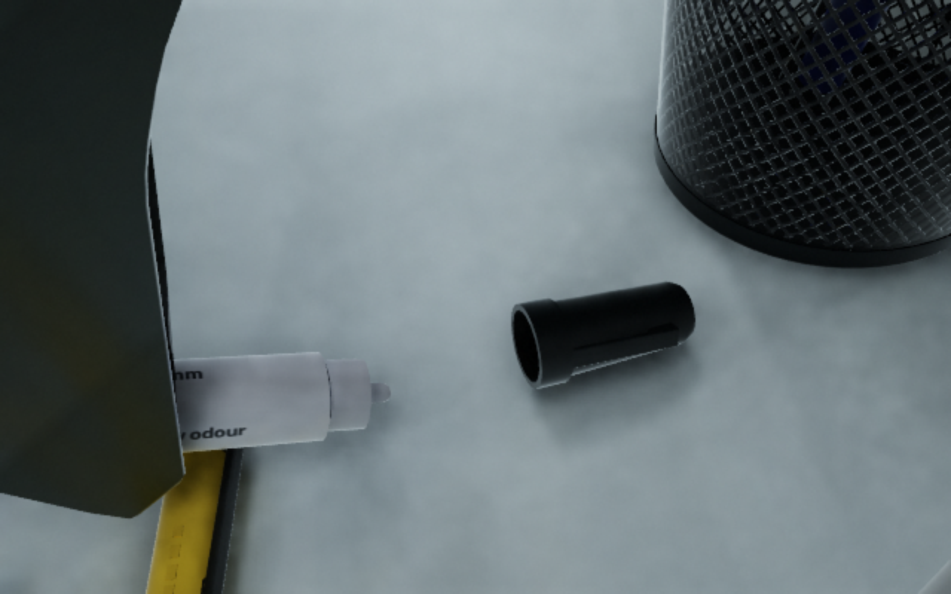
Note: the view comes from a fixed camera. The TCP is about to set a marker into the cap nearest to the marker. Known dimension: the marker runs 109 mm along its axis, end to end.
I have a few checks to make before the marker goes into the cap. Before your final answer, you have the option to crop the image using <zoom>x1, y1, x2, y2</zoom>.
<zoom>10, 24, 580, 594</zoom>
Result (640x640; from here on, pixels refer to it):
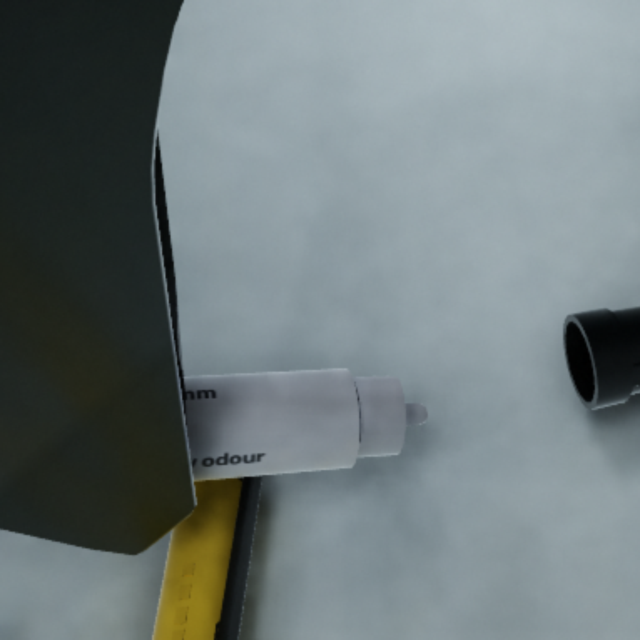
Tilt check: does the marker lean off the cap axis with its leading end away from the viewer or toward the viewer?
Away
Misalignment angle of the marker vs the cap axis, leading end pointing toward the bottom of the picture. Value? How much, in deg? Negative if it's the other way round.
9
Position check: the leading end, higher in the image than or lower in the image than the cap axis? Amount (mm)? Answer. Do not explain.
Lower, 2.6 mm
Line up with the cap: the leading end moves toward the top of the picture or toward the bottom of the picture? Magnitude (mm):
Up, 2.6 mm
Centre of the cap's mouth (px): (579, 362)
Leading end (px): (427, 413)
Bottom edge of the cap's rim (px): (589, 402)
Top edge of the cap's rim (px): (570, 321)
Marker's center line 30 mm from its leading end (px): (237, 426)
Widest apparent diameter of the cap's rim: 82 px
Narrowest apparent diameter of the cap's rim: 23 px
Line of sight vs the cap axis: 74°
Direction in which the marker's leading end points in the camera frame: [0.92, -0.02, 0.40]
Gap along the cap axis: 26.9 mm
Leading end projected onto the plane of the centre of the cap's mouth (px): (582, 377)
